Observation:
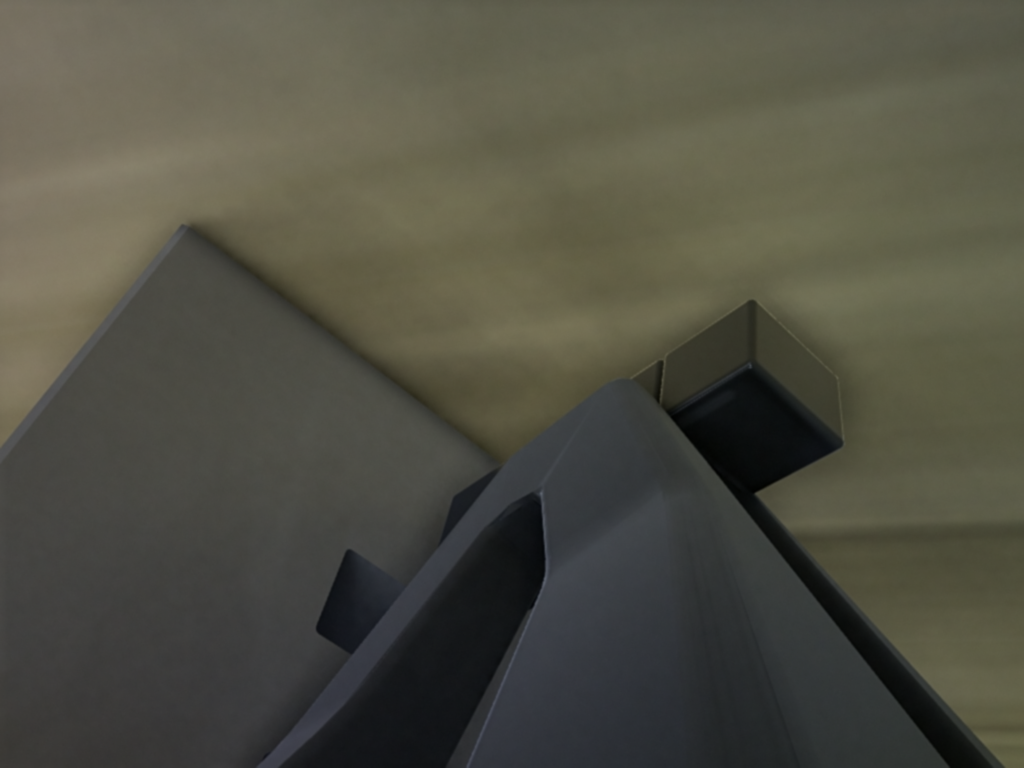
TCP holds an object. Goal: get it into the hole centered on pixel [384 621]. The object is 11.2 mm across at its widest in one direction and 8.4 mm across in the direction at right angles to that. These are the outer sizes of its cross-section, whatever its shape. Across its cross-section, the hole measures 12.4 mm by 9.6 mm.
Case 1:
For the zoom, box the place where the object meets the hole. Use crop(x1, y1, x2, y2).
crop(240, 138, 870, 768)
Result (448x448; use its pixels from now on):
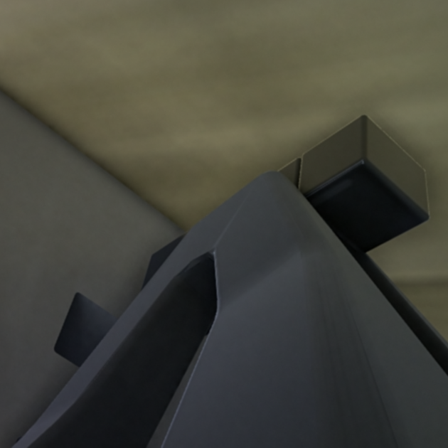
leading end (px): (173, 297)
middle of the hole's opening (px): (102, 344)
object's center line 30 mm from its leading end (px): (337, 200)
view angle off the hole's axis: 41 degrees
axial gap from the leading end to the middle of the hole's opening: 4.0 mm
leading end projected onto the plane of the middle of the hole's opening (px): (156, 307)
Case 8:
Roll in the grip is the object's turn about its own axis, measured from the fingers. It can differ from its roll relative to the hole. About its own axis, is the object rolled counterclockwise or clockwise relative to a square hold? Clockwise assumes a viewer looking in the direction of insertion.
counterclockwise
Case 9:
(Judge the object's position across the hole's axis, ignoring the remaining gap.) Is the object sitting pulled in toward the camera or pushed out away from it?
Pushed out away from the camera, 12.0 mm.
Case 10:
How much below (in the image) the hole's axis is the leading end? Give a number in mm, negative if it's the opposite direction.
-0.6
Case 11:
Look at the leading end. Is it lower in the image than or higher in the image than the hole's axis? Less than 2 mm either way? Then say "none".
none
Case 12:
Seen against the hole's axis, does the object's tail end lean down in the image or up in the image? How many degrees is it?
0 degrees
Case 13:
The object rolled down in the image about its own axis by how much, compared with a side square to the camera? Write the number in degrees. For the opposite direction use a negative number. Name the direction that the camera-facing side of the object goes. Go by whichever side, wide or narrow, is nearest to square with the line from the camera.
34
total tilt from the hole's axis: 0 degrees
